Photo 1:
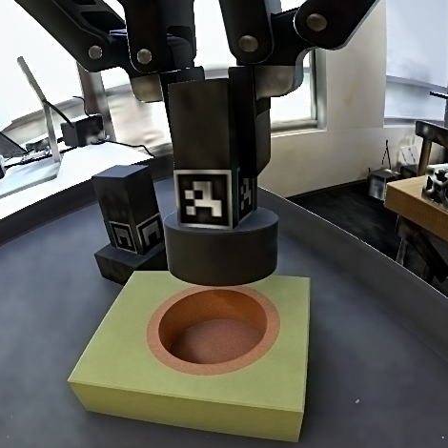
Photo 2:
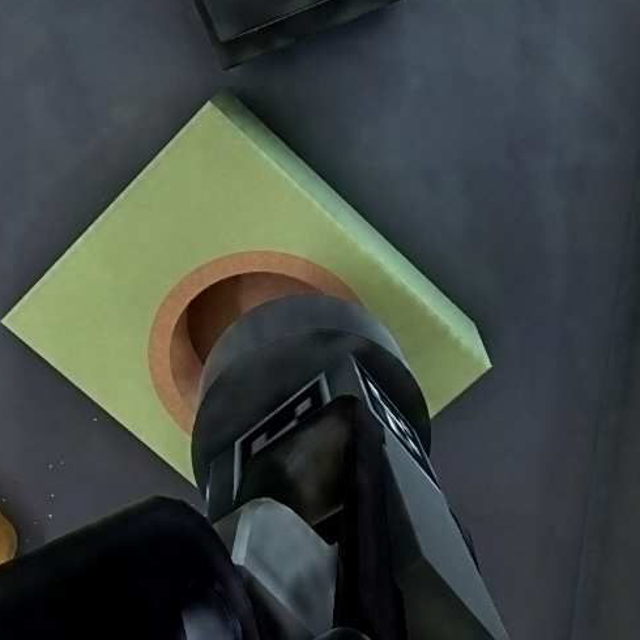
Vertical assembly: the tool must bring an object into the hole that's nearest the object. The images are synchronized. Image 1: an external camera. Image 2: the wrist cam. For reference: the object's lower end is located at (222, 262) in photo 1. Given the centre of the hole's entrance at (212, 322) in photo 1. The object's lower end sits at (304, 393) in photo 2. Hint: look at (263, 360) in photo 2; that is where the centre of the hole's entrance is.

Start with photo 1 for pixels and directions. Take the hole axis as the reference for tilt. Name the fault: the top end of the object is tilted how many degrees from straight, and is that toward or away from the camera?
9 degrees away from the camera
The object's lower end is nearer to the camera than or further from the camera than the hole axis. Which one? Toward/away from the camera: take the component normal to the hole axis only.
Further
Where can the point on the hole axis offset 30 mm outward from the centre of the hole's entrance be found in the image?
(202, 259)
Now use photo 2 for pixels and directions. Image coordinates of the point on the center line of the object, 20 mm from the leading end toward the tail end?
(314, 450)
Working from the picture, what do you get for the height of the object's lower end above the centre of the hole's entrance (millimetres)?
21
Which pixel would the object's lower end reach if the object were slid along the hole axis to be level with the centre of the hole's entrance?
(309, 340)
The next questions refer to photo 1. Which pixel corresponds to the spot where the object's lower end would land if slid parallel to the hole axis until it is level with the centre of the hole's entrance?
(227, 305)
